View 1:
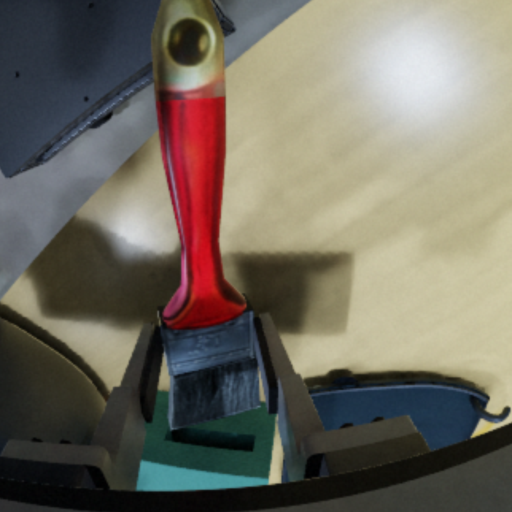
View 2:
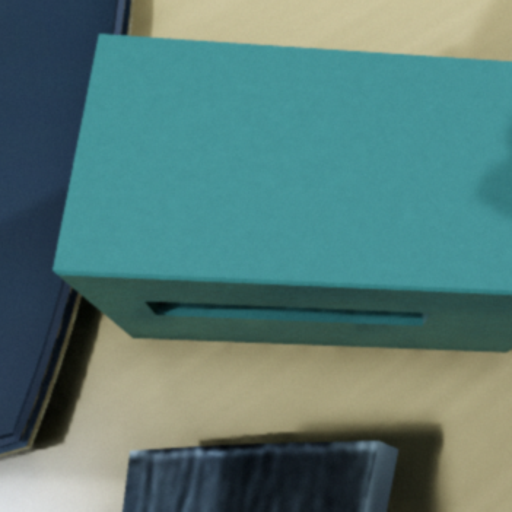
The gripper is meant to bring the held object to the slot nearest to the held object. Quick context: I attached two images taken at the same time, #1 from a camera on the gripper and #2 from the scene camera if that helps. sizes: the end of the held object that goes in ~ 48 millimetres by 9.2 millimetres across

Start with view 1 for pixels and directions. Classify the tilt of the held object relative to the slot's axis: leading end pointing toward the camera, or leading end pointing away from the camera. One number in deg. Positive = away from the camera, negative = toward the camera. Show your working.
If it were straight, the held object would be seen about 40° from end-on
It's seen about 34° from end-on
Its back end leans 40 - 34 = 6° toward the camera, so its leading end points away from the camera
Final answer: 6

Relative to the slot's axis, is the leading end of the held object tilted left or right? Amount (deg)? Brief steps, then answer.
Leading end at (214, 412)
50 mm back along its center line: (208, 347)
If it were straight, that would be at (208, 340)
The difference has a component of 1.0 px left
At about 2.32 px/mm, that's 1.0 / 2.32 = 0.4 mm
Its back end leans asin(0.4 / 50) = 0° that way
Final answer: 0°

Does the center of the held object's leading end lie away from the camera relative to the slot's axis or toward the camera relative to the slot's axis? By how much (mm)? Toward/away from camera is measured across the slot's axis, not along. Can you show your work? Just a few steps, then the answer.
View 1: leading end at (214, 412), slot at (209, 438)
View 2: leading end at (260, 448), slot at (290, 314)
Let g be the gap along the axis, d the offset away from view 1's camera, and s the offset to the right in view 1
s ≈ 3.6 mm
In view 1 it looks 13.5 mm out along the axis: 0.59 g + 0.81 d - 0.01 s = 13.5
In view 2 it looks 23.0 mm out along the axis: 0.98 g + 0.19 d + 0.06 s = 23.0
Solving: g = 23.3 mm, d = -0.3 mm
Final answer: toward, 0.3 mm

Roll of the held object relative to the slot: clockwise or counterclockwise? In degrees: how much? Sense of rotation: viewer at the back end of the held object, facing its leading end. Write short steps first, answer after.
Across its leading end, its midline runs from (169, 423) to (257, 401)
Matched to the slot, that would run from (170, 406) to (260, 417)
So it's rolled about 27° counterclockwise
Final answer: counterclockwise, 27°
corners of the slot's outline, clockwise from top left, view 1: (169, 424), (255, 435), (252, 452), (163, 440)
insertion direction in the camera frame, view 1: [0.08, 0.89, 0.45]
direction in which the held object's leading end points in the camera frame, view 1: [0.09, 0.84, 0.53]
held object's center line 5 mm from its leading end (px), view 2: (257, 478)
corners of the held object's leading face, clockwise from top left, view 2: (130, 447), (378, 439), (399, 448), (160, 455)
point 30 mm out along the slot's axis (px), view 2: (277, 490)
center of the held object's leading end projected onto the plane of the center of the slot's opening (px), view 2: (271, 314)
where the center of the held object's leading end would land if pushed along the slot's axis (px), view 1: (216, 438)

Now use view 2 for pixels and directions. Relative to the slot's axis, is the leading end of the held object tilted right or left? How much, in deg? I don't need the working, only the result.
right, 1°
